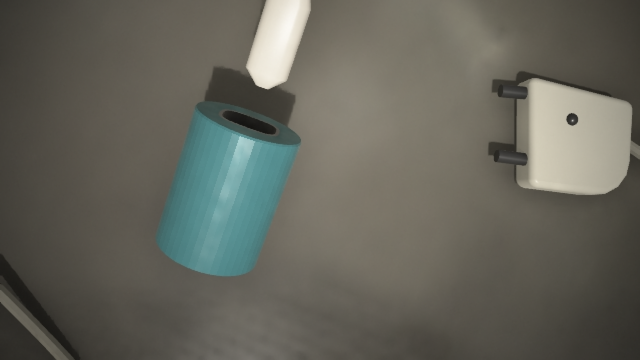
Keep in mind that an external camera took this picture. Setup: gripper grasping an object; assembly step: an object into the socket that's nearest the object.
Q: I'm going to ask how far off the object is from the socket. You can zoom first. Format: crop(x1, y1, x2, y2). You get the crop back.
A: crop(170, 0, 350, 180)
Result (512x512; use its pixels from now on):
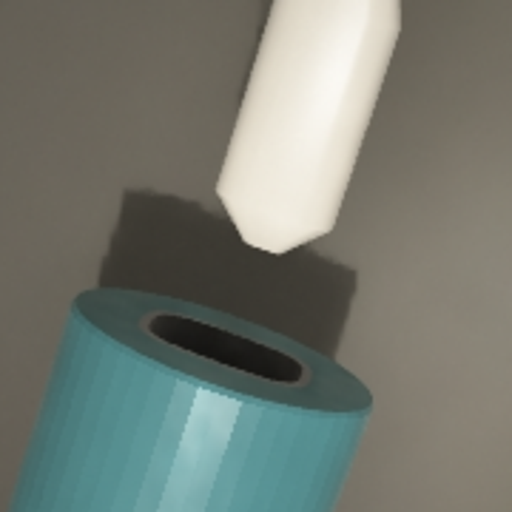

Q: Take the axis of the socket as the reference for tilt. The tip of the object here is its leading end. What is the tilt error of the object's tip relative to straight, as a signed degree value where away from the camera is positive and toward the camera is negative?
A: +3°

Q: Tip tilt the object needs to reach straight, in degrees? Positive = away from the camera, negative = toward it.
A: -3°

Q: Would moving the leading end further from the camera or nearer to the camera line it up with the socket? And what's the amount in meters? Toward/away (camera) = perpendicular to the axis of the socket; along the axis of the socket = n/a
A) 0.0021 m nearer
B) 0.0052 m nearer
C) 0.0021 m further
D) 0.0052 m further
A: B

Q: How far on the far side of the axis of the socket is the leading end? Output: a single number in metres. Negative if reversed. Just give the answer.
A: 0.0052

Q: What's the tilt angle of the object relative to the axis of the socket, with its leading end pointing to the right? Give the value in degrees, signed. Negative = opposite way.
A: 1

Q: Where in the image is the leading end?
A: (263, 245)

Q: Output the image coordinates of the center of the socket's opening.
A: (227, 347)

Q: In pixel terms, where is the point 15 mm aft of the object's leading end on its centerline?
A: (310, 98)

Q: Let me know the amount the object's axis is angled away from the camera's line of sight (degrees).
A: 78

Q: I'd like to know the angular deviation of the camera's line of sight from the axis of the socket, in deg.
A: 77

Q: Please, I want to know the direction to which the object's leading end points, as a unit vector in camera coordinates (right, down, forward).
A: [-0.34, 0.88, 0.33]

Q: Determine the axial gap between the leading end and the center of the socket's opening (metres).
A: 0.0099

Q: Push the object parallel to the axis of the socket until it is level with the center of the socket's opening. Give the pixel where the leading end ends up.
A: (232, 337)
